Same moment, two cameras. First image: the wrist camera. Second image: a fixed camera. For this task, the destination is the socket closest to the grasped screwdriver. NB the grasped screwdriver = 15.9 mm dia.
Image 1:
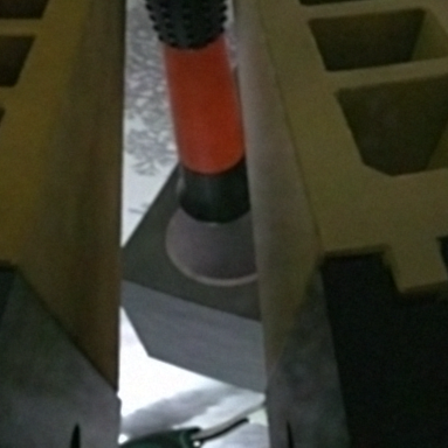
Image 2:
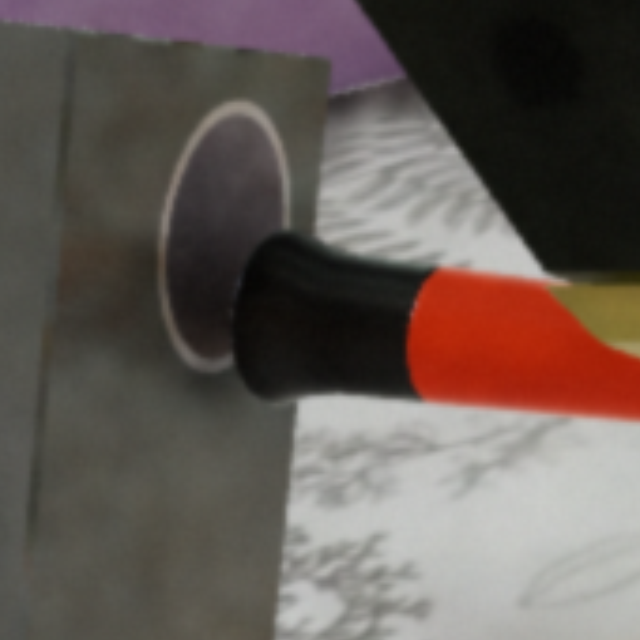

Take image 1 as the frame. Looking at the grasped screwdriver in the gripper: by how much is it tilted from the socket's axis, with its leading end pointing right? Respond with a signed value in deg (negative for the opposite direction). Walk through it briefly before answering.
Leading end at (218, 195)
30 mm back along its center line: (203, 102)
If it were straight, that would be at (196, 95)
The difference has a component of 5.2 px right
At about 6.04 px/mm, that's 5.2 / 6.04 = 0.9 mm
Its tail end leans asin(0.9 / 30) = 2° that way, so its leading end points left
Answer: -2

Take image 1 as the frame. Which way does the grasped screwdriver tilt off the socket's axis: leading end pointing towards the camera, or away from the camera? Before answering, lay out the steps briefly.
Leading end at (218, 195)
30 mm back along its center line: (203, 102)
If it were straight, that would be at (196, 95)
The difference has a component of 8.2 px towards the camera
At about 4.12 px/mm, that's 8.2 / 4.12 = 2.0 mm
Its tail end leans asin(2.0 / 30) = 4° that way, so its leading end points away from the camera
Answer: Away

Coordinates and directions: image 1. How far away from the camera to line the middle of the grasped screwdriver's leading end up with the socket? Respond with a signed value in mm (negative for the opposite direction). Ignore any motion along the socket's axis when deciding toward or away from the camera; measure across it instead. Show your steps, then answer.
Image 1: leading end at (218, 195), socket at (229, 233)
Image 2: leading end at (267, 314), socket at (228, 237)
Let g be the gap along the axis, d the offset away from image 1's camera, and s the offset to the right in image 1
s ≈ -0.4 mm
In image 1 it looks 8.2 mm out along the axis: 0.55 g + 0.84 d = 8.2
In image 2 it looks 4.4 mm out along the axis: 0.89 g + 0.29 d - 0.35 s = 4.4
Solving: g = 2.0 mm, d = 8.4 mm
Answer: -8.4
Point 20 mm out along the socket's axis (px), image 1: (216, 173)
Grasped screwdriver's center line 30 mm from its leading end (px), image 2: (576, 351)
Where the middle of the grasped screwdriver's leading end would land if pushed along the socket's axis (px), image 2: (246, 311)
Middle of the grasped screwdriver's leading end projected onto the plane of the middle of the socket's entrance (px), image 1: (220, 200)

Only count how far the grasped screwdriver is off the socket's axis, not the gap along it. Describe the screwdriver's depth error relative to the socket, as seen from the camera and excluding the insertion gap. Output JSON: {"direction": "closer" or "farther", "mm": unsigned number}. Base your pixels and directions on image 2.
{"direction": "farther", "mm": 5.7}

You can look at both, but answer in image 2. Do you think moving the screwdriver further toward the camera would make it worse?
No

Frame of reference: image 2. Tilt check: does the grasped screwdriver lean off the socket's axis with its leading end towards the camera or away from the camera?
Away
